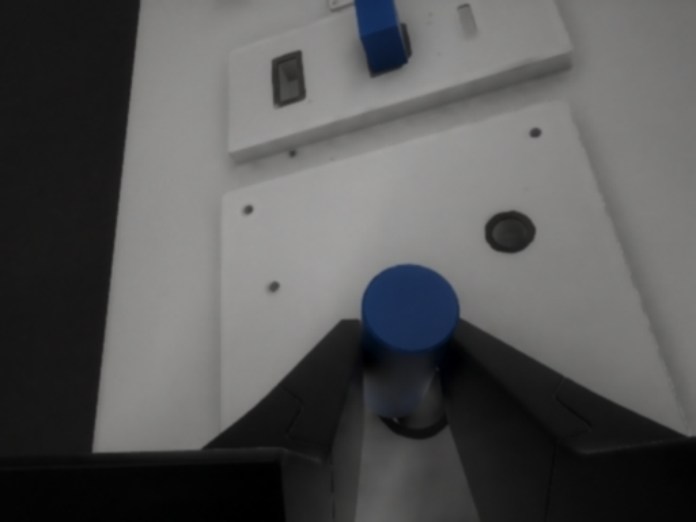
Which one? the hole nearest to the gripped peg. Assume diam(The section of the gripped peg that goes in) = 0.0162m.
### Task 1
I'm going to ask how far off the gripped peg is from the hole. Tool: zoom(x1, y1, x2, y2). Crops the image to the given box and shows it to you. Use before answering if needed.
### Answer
zoom(210, 192, 540, 522)
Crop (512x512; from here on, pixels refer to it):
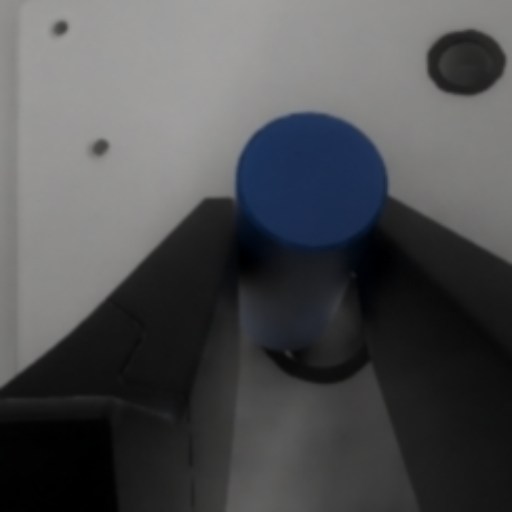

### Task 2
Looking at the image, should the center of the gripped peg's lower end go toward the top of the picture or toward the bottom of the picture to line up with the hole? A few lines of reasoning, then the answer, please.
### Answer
Leading end at (283, 300), hole at (320, 312)
Gap along the axis ≈ 4.2 mm
Pushed straight in, it lands at (289, 305)
Its miss has a component of 8.9 px toward the top of the picture
Scale that way ≈ 6.24 px/mm
Offset = 8.9 / 6.24 = 1.4 mm
=> Down

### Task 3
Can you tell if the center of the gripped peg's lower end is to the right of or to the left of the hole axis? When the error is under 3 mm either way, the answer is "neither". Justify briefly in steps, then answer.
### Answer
Leading end at (283, 300), hole at (320, 312)
Gap along the axis ≈ 4.2 mm
Pushed straight in, it lands at (289, 305)
Its miss has a component of 30.8 px to the left
Scale that way ≈ 6.08 px/mm
Offset = 30.8 / 6.08 = 5.1 mm
=> Left

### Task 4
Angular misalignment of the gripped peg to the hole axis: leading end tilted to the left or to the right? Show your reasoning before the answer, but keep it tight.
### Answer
Leading end at (283, 300)
30 mm back along its center line: (297, 237)
If it were straight, that would be at (228, 252)
The difference has a component of 66.8 px to the right
At about 7.64 px/mm, that's 66.8 / 7.64 = 8.7 mm
Its rear end leans asin(8.7 / 30) = 17° that way, so its leading end points to the left
=> Left

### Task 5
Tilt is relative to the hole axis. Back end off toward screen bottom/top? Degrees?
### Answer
Toward screen top, 3°

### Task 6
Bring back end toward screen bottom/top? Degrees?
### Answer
Toward screen bottom, 3°

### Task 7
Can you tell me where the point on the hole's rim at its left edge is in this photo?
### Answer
(268, 315)

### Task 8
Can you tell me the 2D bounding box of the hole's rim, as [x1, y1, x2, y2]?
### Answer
[268, 259, 373, 367]

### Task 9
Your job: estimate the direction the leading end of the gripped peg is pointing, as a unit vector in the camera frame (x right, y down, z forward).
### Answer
[0.01, 0.47, 0.88]

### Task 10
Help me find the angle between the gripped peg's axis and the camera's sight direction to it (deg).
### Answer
15 degrees

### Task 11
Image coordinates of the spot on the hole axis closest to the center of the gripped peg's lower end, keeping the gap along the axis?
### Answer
(315, 307)
